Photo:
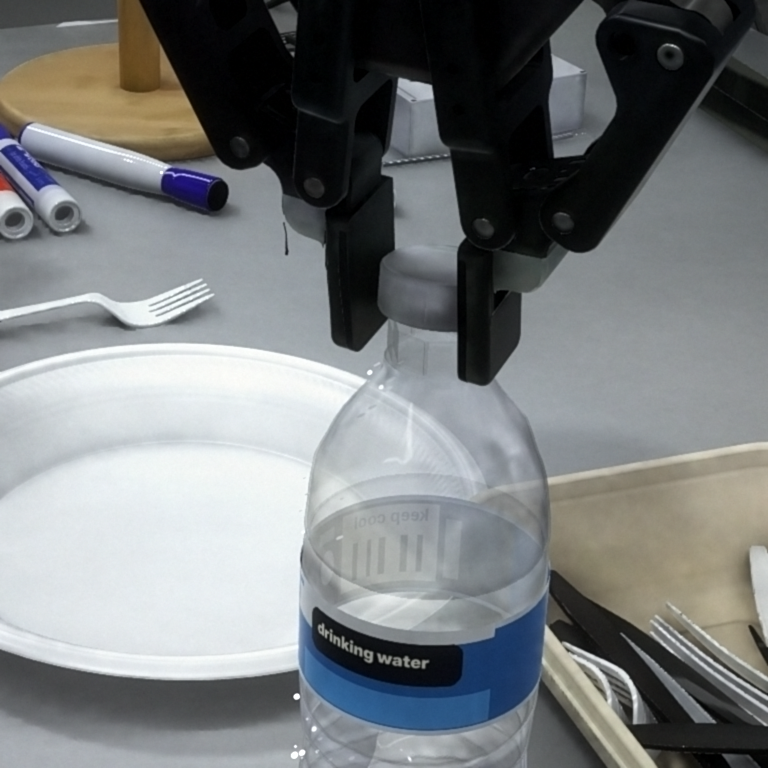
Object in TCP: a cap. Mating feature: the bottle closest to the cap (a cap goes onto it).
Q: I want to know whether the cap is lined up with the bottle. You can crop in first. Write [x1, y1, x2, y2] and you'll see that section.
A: [340, 210, 550, 420]
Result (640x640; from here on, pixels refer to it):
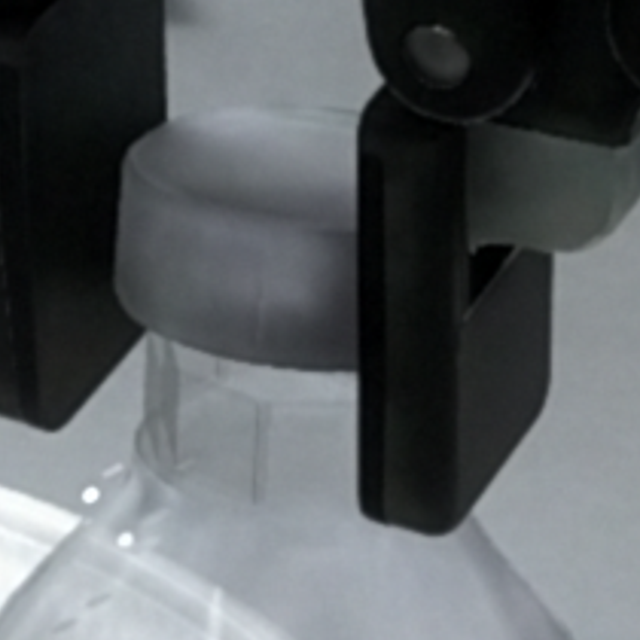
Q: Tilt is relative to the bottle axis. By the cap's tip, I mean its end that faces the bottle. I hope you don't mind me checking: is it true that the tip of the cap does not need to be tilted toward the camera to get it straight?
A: Yes
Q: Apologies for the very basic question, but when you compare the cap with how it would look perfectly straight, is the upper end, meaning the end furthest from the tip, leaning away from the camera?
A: Yes
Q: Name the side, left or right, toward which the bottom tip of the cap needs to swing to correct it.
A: right
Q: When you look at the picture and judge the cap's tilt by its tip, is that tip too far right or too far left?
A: The tip is too far left.
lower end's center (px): (304, 309)
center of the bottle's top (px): (301, 343)
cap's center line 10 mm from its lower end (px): (316, 186)
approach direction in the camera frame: [-0.04, 0.88, 0.47]
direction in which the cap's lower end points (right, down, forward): [-0.08, 0.92, 0.38]
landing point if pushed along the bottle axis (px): (302, 344)
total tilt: 6°
